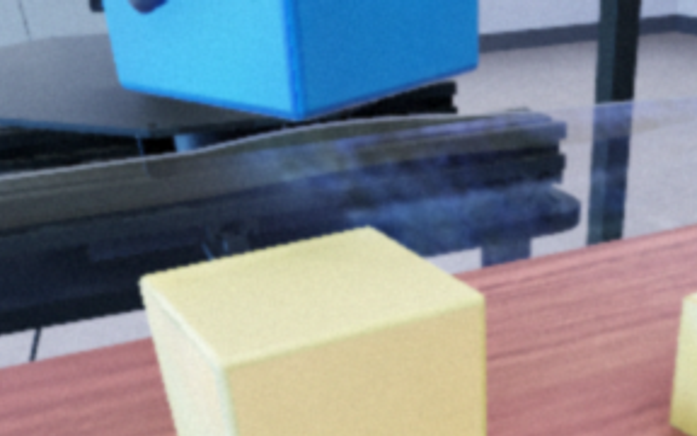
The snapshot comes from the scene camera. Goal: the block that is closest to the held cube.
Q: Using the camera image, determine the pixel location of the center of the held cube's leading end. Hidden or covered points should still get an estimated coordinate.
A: (303,80)

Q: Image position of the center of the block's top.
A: (306,283)

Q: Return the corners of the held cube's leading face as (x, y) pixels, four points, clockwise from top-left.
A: (116,89), (306,48), (482,71), (300,125)

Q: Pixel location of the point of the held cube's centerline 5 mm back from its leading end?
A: (298,30)

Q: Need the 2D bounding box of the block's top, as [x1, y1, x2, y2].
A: [133, 223, 494, 368]

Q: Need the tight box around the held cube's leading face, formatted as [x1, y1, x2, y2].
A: [116, 48, 482, 125]

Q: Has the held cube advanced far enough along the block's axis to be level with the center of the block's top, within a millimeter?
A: No

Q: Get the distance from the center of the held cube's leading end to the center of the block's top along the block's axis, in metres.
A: 0.0185 m

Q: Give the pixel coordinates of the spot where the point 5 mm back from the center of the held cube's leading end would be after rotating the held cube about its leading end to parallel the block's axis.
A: (297,30)

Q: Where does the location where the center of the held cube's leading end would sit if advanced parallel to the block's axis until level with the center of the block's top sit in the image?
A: (323,241)

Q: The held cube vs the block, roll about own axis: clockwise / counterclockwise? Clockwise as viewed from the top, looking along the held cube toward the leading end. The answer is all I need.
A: Counterclockwise

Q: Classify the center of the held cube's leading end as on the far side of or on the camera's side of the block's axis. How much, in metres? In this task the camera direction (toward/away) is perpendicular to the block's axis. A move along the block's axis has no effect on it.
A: Far side, 0.0138 m

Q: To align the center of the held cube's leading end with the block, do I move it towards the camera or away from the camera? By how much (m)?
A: Towards, 0.0138 m

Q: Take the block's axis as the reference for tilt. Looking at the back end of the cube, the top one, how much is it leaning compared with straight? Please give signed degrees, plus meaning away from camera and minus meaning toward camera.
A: -2°

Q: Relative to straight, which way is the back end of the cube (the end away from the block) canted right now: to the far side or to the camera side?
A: Camera side

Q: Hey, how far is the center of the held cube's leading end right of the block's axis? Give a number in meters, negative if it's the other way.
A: +0.0026
